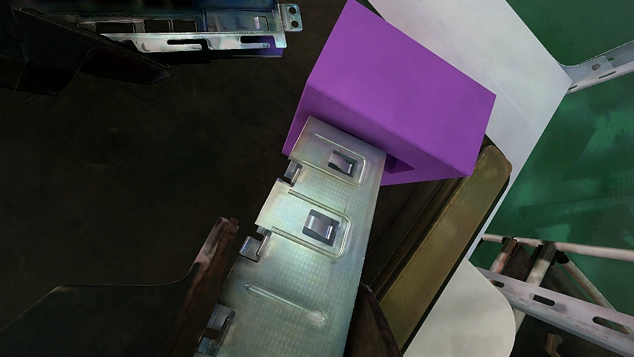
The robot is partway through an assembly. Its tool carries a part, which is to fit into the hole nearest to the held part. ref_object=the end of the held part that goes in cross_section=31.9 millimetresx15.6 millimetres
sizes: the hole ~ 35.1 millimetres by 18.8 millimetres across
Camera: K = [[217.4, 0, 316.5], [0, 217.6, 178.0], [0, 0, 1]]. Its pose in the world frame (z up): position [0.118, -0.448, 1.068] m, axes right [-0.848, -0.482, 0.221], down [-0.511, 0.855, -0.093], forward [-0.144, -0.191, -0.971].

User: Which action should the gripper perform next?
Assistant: Tilt the part's tail end 3.2° to the left and 17.6° away from the viewer, pivoting on its leading end. Roll it 6.7° clockwise, as seen from its tail end. Move the part 11.4 mm to the right and 7.9 mm away from the viewer. Then push it straight in.
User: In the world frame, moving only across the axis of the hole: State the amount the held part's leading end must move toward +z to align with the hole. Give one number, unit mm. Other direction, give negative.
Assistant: -4.4
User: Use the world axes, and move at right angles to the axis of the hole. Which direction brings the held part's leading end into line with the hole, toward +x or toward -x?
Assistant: -x
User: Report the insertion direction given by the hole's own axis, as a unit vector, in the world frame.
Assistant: [0.09, -1.00, 0.00]
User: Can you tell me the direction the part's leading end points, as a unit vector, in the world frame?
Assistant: [0.06, -0.95, -0.30]
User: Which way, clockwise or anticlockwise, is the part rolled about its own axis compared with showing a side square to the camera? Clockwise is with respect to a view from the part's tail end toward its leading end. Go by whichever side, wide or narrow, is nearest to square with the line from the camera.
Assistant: clockwise
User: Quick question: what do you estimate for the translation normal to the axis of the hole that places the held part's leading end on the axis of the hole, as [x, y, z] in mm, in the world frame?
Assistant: [-13.1, -1.2, -4.4]
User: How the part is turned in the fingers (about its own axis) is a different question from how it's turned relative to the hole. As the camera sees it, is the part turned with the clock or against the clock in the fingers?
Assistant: against
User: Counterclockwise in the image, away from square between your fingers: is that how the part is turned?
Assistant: Yes
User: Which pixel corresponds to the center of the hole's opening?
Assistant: x=368, y=153
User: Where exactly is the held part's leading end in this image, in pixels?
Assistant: x=342, y=142
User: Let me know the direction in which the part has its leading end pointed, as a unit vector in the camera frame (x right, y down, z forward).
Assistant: [0.34, -0.81, 0.47]
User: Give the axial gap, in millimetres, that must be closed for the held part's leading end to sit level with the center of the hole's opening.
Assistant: 2.9 mm
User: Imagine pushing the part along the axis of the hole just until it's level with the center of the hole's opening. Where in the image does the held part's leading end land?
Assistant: x=345, y=136
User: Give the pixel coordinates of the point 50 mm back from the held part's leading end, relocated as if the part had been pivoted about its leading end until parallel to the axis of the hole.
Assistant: x=288, y=266
